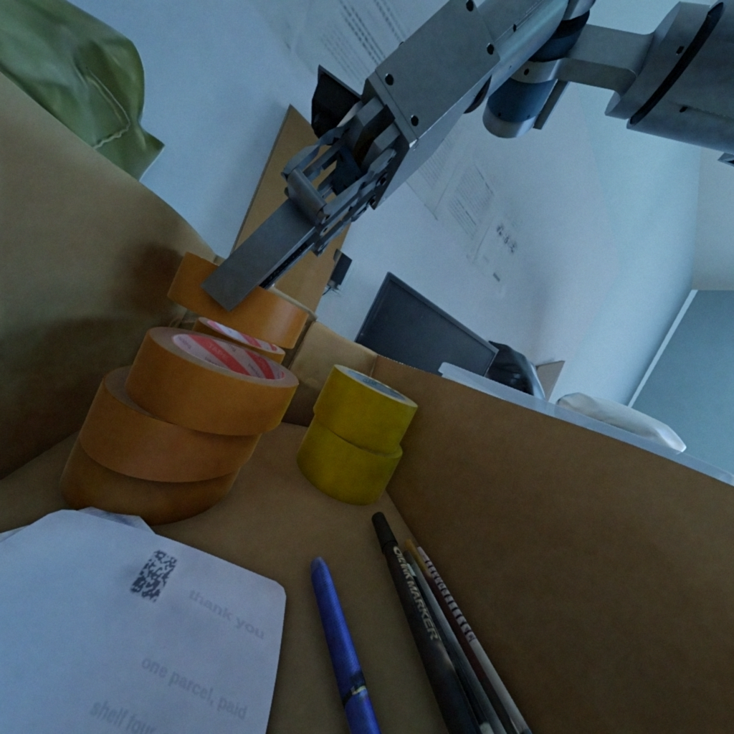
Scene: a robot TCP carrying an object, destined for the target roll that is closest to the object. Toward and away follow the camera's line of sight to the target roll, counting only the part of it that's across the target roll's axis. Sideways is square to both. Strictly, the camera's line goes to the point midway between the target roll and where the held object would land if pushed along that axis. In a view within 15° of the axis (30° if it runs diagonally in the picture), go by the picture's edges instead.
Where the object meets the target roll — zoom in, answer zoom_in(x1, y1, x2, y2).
zoom_in(80, 190, 390, 500)
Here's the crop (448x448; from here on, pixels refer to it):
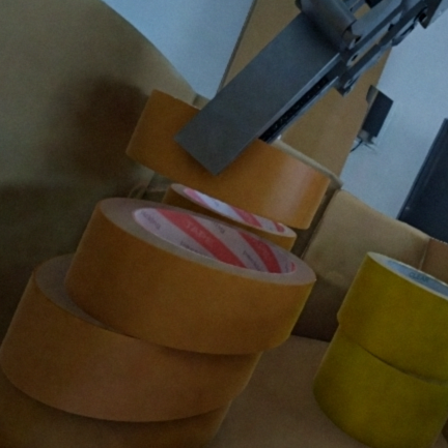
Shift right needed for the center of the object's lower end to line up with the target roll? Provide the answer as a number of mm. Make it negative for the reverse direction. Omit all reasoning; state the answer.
7.7
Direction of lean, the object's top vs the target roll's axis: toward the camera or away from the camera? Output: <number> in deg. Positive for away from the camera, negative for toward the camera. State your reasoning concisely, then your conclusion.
If it were straight, the object would be seen about 83° from end-on
It's seen about 84° from end-on
Its top leans 84 - 83 = 1° away from the camera, so its leading end points toward the camera
Answer: 1
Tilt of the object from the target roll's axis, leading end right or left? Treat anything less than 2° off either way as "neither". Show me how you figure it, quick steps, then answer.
Leading end at [229, 193]
30 mm back along its center line: [249, 149]
If it were straight, that would be at [249, 149]
The difference has a component of 0.1 px right
At about 1.9 px/mm, that's 0.1 / 1.9 = 0.1 mm
Its top leans asin(0.1 / 30) = 0° that way
Answer: neither
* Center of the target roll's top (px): [224, 240]
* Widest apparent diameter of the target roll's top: 233 px
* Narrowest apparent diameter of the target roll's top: 49 px
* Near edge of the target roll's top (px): [214, 269]
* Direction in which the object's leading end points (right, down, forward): [-0.44, 0.90, 0.05]
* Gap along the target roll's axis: 18.8 mm
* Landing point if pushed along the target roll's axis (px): [216, 221]
